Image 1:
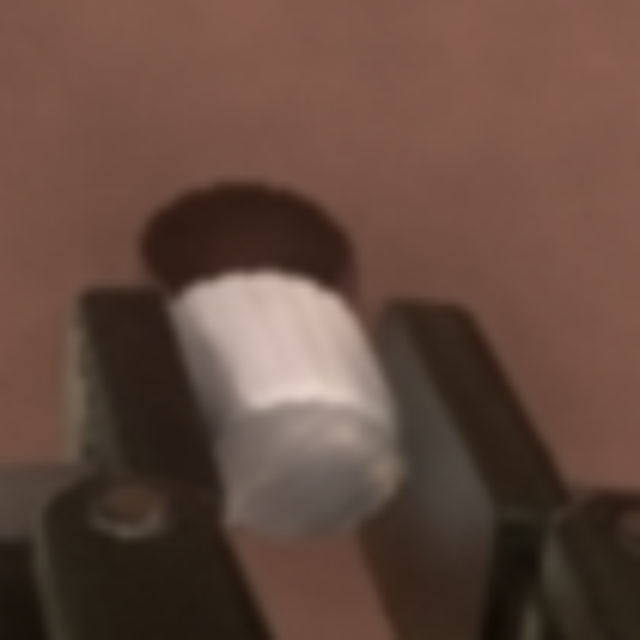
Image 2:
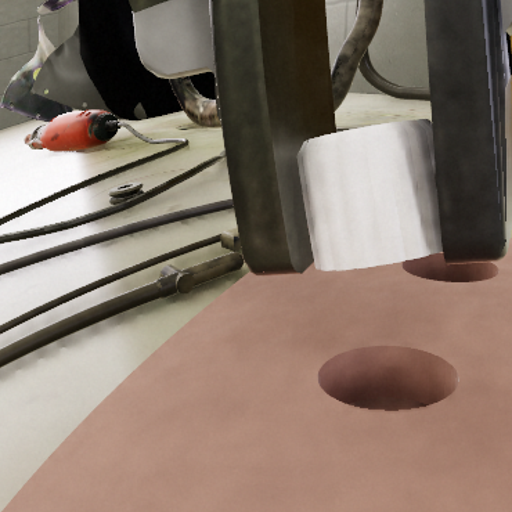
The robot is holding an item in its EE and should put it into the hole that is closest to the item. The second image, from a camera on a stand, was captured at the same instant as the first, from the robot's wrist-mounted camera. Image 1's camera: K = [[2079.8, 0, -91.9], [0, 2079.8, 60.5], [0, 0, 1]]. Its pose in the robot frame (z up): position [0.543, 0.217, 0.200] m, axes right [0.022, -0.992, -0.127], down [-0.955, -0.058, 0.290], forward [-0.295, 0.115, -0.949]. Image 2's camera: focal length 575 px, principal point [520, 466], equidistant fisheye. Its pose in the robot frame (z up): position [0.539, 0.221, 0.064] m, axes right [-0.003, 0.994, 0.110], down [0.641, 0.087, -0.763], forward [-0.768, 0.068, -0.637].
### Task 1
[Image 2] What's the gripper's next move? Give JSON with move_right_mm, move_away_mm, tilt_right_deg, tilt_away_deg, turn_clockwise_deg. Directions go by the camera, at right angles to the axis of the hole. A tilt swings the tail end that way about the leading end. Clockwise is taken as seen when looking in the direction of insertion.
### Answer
{"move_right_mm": 0.0, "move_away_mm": 0.3, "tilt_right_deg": 10, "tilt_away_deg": -9, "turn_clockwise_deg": 0}

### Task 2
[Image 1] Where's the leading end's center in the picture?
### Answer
[251, 356]

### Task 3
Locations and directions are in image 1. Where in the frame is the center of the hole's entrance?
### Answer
[246, 273]

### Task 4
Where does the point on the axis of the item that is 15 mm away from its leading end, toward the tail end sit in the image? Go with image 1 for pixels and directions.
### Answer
[295, 461]

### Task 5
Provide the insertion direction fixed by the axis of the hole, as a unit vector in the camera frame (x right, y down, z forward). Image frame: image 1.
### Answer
[0.13, -0.29, 0.95]

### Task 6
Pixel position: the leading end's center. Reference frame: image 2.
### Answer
[387, 252]

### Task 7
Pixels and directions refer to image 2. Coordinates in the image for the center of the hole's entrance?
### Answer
[387, 375]

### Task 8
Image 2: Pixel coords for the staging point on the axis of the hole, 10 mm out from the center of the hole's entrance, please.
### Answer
[386, 311]

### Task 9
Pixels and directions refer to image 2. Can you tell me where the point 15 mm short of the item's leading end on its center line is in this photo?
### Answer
[368, 136]

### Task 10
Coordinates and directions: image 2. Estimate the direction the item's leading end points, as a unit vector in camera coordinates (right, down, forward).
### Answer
[0.09, 0.83, 0.54]

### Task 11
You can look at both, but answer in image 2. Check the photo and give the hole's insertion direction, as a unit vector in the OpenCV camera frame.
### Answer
[-0.11, 0.76, 0.64]

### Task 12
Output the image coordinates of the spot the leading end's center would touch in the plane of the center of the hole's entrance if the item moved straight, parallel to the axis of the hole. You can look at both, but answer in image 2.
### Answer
[387, 376]

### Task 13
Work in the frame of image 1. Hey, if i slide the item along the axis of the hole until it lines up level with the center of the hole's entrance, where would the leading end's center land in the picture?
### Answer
[245, 270]

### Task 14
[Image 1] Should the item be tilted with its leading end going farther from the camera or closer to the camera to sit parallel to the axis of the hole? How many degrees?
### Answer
farther, 8 degrees

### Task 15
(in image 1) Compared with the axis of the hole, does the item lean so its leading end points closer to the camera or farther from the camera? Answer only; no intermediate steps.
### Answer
closer

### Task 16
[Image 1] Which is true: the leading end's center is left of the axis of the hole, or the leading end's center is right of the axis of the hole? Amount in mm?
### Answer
0.0 mm
